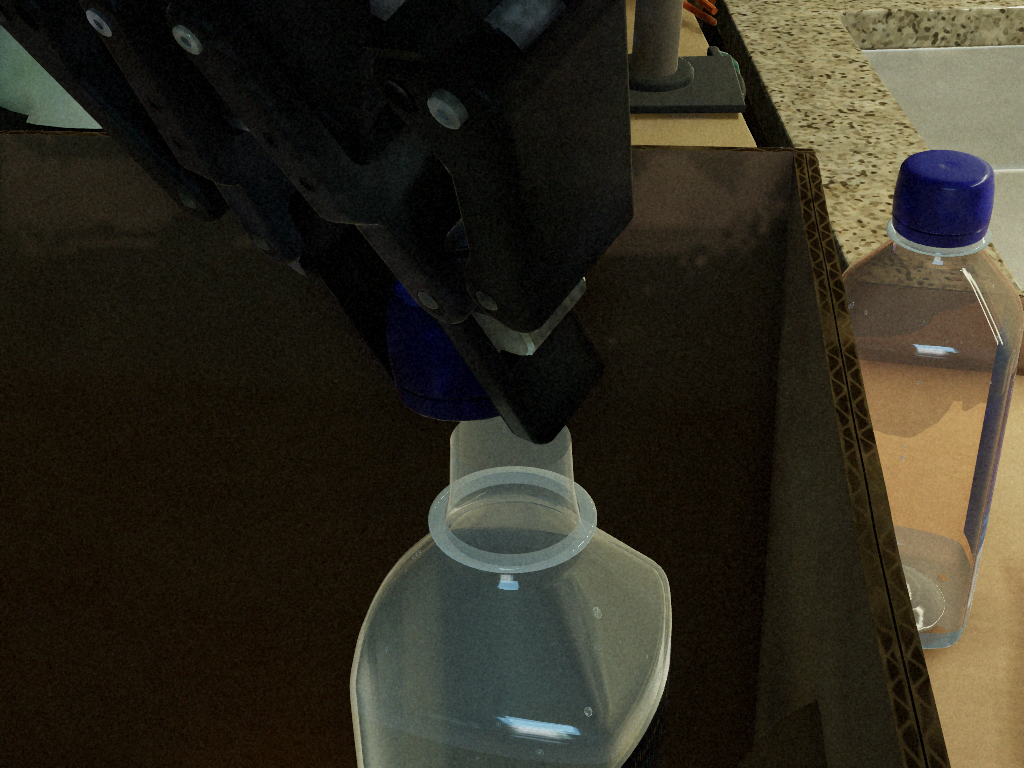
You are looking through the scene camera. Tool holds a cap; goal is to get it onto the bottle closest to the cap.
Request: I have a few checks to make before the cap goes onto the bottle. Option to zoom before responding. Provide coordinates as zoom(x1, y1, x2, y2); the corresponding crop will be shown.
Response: zoom(290, 180, 630, 520)
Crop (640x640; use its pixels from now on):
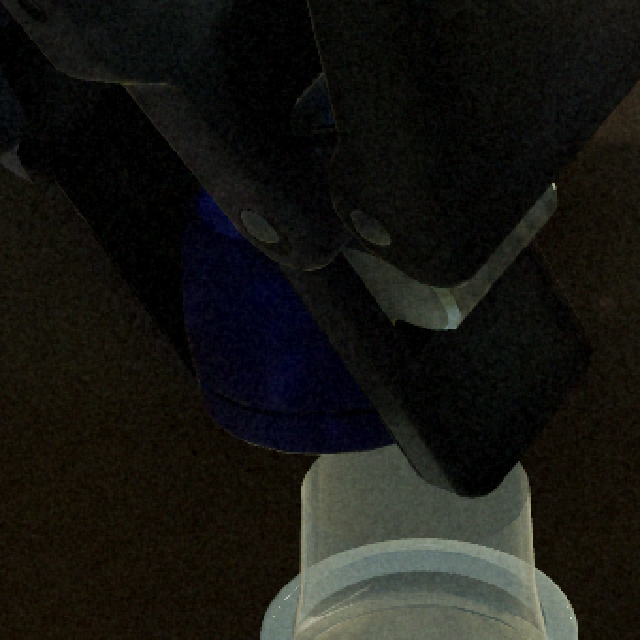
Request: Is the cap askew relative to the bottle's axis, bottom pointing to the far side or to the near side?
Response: Near side
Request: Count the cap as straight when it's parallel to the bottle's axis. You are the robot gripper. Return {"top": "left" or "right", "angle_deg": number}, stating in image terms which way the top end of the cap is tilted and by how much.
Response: {"top": "left", "angle_deg": 4.7}
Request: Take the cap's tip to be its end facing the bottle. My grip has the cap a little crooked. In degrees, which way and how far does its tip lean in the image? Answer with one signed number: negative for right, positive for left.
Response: -4.7°
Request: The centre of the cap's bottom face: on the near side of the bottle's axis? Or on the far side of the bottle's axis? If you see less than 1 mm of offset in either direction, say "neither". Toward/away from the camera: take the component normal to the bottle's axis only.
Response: Far side
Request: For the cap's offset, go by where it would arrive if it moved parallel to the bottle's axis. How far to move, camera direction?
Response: 10.4 mm toward the camera.
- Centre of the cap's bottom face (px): (349, 384)
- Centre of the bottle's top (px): (415, 487)
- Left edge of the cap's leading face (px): (203, 399)
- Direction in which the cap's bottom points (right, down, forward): [0.10, 0.88, 0.47]
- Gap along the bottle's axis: 5.9 mm
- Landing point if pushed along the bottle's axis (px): (350, 432)
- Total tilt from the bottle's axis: 6.4°
